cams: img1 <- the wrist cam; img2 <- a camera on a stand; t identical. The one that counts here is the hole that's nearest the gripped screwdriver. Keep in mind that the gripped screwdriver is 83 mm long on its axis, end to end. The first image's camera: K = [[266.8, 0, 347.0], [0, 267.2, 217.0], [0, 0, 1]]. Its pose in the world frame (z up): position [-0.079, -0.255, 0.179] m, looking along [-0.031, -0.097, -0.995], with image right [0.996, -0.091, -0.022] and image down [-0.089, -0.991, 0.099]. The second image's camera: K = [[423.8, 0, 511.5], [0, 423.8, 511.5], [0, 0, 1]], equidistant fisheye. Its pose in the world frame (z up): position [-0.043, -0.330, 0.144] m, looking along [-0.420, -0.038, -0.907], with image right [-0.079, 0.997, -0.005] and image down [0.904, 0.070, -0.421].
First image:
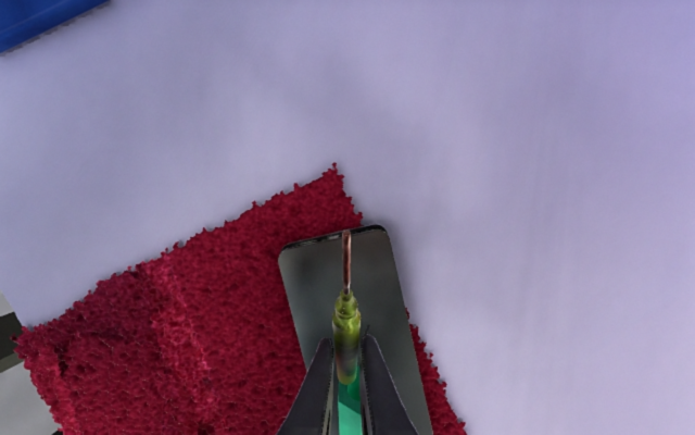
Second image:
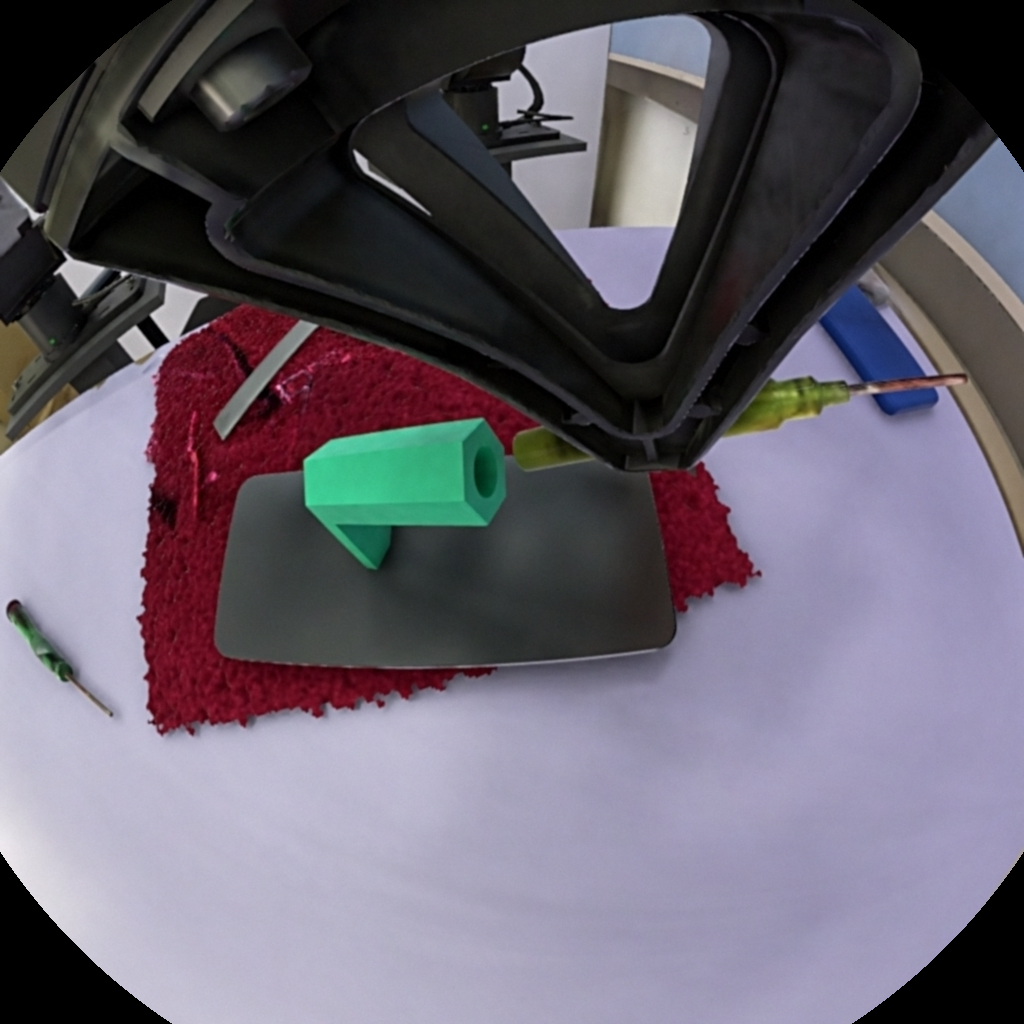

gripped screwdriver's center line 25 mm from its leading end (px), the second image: [644, 426]
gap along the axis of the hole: 6.2 mm
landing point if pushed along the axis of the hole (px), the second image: [495, 453]
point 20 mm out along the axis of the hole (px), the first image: [360, 357]
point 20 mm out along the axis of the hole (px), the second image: [587, 466]
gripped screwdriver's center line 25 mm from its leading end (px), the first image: [346, 348]
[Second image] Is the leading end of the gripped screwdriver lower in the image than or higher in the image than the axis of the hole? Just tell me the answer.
higher
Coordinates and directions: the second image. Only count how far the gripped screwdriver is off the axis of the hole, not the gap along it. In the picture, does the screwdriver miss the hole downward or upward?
It misses upward in the picture.
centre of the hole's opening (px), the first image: [359, 388]
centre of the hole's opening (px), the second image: [486, 471]
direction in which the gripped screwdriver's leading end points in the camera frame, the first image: [0.00, 0.76, 0.65]
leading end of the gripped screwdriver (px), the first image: [346, 374]
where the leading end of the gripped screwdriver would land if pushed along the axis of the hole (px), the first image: [347, 383]
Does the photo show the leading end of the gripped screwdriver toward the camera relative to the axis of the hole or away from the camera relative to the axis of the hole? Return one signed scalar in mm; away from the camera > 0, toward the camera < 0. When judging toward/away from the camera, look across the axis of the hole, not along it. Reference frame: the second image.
4.7
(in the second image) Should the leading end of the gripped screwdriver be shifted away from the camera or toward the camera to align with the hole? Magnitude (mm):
toward, 4.7 mm
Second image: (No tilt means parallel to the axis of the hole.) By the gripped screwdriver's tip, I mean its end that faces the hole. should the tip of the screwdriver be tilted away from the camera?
no
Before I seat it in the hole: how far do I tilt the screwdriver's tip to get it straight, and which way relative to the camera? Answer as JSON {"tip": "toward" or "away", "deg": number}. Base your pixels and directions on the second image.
{"tip": "toward", "deg": 12}
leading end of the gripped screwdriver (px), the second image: [523, 451]
